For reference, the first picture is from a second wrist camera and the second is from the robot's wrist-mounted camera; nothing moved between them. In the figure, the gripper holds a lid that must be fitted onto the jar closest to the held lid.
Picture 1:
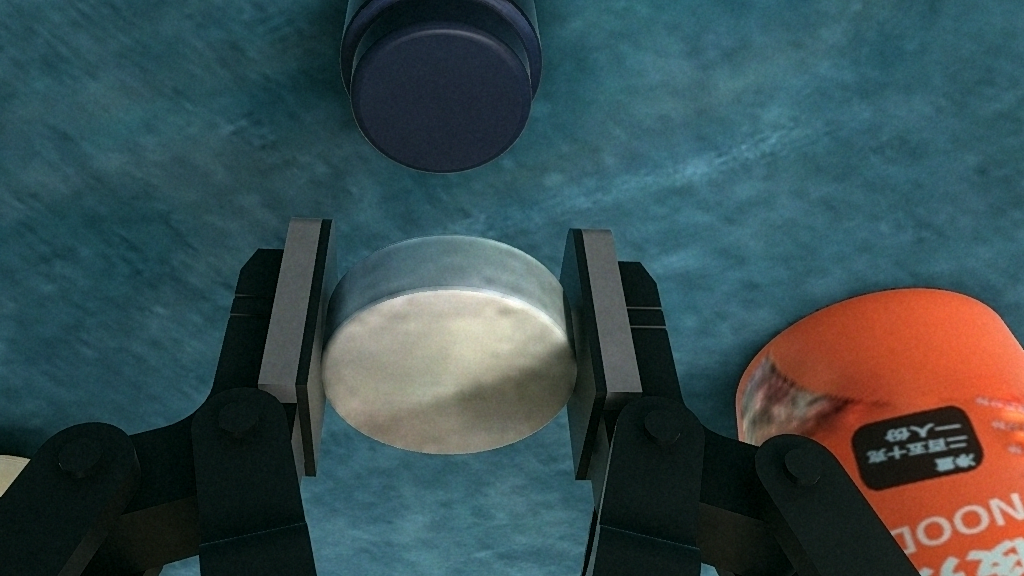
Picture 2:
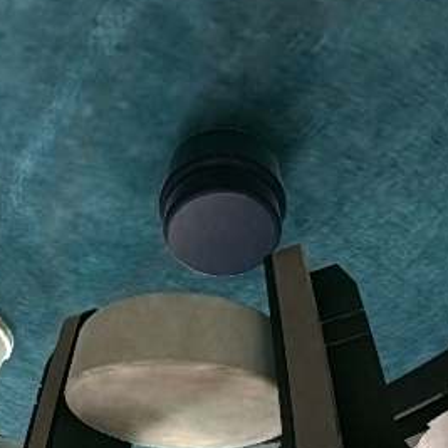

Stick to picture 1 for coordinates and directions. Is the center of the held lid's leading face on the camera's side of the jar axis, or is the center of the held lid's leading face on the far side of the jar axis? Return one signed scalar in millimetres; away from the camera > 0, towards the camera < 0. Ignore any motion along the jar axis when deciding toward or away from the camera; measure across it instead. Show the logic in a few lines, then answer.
Picture 1: leading end at [449, 322], jar at [441, 106]
Picture 2: leading end at [185, 358], jar at [222, 238]
Let g be the gap along the axis, d the offset away from picture 1's camera, and s the offset to the right in picture 1
s ≈ 1.7 mm
In picture 1 it looks 35.0 mm out along the axis: 0.57 g + 0.82 d - 0.01 s = 35.0
In picture 2 it looks 22.4 mm out along the axis: 0.66 g - 0.67 d + 0.34 s = 22.4
Solving: g = 44.8 mm, d = 11.6 mm
Answer: 11.6
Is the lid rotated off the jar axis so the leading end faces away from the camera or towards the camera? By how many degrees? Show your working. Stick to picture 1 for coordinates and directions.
If it were straight, the lid would be seen about 48° from end-on
It's seen about 47° from end-on
Its back end leans 48 - 47 = 1° towards the camera, so its leading end points away from the camera
Answer: away, 1°
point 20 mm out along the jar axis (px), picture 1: [440, 173]
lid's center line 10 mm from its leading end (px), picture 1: [449, 369]
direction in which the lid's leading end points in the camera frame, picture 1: [-0.04, -0.71, 0.71]
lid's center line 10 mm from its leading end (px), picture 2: [182, 407]
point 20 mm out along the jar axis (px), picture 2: [222, 291]
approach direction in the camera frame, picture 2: [0.02, -0.67, 0.74]
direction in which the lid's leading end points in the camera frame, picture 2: [0.01, -0.68, 0.74]
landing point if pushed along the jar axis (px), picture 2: [197, 211]
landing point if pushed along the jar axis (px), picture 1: [450, 155]
